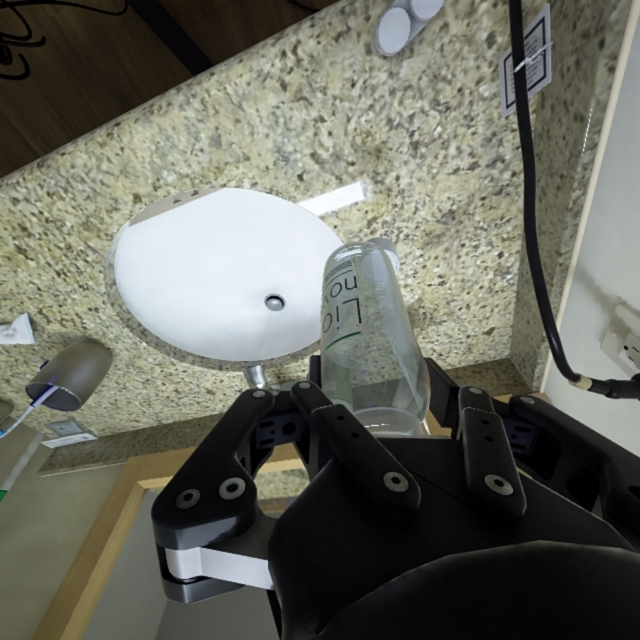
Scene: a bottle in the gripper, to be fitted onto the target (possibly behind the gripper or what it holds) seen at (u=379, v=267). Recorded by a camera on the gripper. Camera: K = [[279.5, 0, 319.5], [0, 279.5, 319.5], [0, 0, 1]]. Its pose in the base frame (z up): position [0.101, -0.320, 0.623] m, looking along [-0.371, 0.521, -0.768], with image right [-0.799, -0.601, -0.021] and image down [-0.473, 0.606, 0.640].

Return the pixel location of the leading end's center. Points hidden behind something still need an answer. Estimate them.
(357, 270)

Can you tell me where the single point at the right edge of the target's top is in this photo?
(399, 262)

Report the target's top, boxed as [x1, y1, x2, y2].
[359, 249, 399, 284]

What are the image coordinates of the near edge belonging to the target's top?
(376, 249)

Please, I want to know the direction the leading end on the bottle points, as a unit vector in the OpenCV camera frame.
[0.02, -0.71, 0.71]

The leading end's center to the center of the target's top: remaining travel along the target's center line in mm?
4.9 mm

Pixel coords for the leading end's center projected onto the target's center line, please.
(380, 270)

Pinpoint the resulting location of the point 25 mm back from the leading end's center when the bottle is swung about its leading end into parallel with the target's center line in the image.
(359, 286)

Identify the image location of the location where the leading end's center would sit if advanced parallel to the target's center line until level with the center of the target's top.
(356, 267)

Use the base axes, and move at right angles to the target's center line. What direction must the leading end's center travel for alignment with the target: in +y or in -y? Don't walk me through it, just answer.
-y

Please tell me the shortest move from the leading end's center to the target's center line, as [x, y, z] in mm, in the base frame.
[-15.6, -11.5, 0.0]

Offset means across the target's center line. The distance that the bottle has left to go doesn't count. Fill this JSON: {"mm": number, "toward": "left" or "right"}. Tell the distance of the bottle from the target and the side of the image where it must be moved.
{"mm": 18.4, "toward": "right"}

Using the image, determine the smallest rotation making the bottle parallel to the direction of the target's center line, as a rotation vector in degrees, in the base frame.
[4, 4, 0]

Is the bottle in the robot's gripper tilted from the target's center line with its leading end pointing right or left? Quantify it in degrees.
1 degree right

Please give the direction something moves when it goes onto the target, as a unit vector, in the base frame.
[0.00, 0.00, -1.00]

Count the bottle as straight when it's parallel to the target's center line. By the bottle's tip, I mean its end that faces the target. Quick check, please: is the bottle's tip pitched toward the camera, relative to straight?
Yes

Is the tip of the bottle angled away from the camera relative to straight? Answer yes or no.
no

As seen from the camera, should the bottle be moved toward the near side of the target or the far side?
far

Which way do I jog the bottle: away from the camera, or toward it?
away

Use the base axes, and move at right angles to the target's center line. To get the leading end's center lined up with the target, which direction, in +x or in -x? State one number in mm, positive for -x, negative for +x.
+15.6
